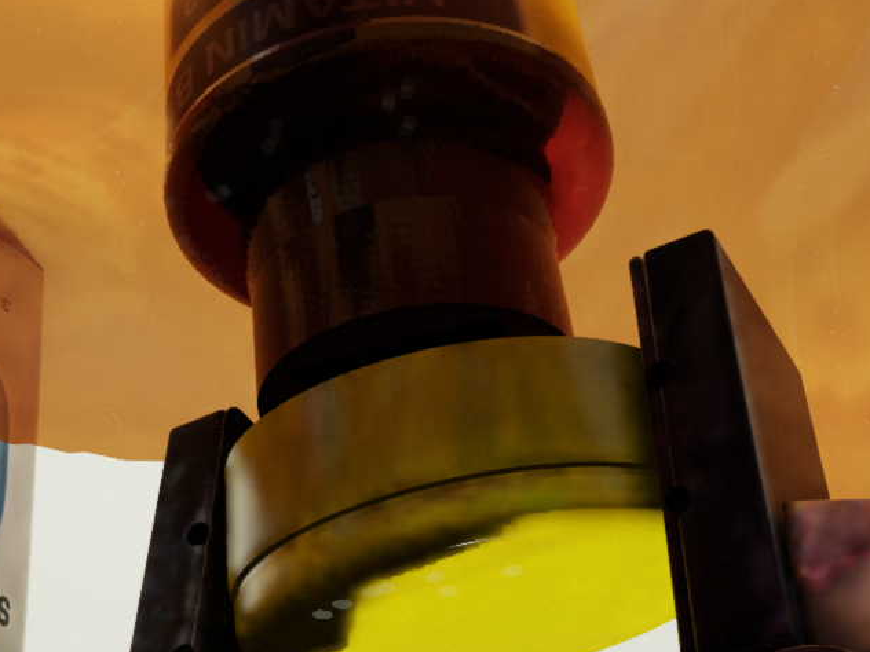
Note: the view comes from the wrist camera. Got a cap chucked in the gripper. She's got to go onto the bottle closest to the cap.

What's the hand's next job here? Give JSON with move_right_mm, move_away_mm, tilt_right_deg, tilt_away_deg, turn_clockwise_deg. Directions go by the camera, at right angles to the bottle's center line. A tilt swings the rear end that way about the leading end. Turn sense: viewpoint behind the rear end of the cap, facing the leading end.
{"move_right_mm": -3.0, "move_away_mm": 17.4, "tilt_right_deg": -2, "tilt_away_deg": -5, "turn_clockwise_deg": 0}
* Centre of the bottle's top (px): (420,392)
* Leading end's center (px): (460,445)
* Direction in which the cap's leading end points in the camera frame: [-0.17, -0.79, 0.58]
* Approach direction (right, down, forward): [-0.14, -0.75, 0.65]
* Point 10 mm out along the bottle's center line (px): (432,485)
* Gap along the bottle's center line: 14.9 mm
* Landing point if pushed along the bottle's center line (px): (438,296)
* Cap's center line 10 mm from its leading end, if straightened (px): (477,558)
